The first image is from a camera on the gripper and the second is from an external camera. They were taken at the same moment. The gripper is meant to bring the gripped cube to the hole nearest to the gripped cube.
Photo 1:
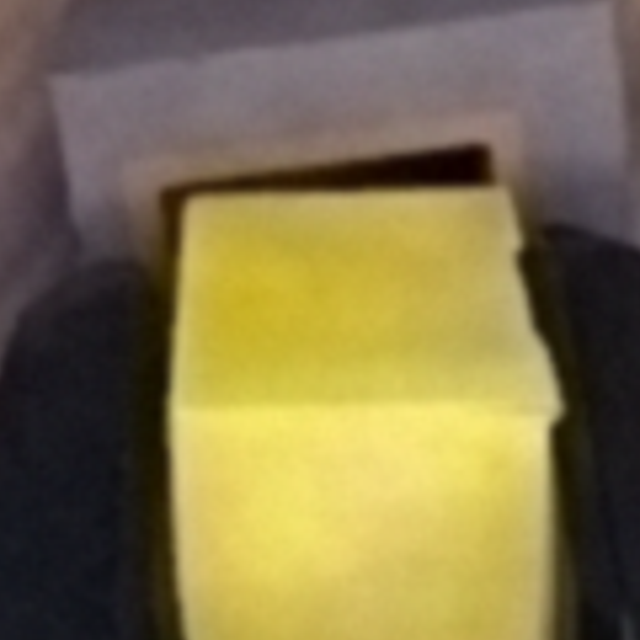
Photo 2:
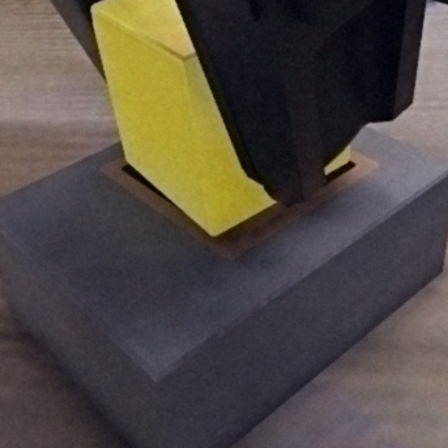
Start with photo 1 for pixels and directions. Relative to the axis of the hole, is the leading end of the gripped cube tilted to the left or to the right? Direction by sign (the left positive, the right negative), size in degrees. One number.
-1
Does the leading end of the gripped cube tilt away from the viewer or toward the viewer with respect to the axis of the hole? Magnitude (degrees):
Toward, 4°
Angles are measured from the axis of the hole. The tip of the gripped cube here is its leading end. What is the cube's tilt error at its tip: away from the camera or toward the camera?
The tip is off by 4° toward the camera.
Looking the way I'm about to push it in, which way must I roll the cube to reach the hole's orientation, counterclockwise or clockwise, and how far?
Counterclockwise, 7°.
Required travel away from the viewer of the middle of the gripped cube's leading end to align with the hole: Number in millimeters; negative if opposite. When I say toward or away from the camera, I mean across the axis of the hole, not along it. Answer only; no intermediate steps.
-1
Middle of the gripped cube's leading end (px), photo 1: (348, 324)
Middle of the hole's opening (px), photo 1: (344, 311)
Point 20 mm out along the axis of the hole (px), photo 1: (357, 441)
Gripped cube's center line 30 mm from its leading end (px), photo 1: (366, 560)
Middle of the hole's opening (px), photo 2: (236, 166)
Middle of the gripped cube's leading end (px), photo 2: (234, 162)
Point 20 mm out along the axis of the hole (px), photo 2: (231, 63)
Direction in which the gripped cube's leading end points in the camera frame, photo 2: [0.13, 0.80, 0.58]
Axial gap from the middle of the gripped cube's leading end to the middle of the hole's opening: 1 mm
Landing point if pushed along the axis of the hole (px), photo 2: (234, 168)
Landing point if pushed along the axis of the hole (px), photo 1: (347, 317)
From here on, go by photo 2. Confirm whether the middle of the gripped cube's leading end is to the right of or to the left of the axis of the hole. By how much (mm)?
0 mm
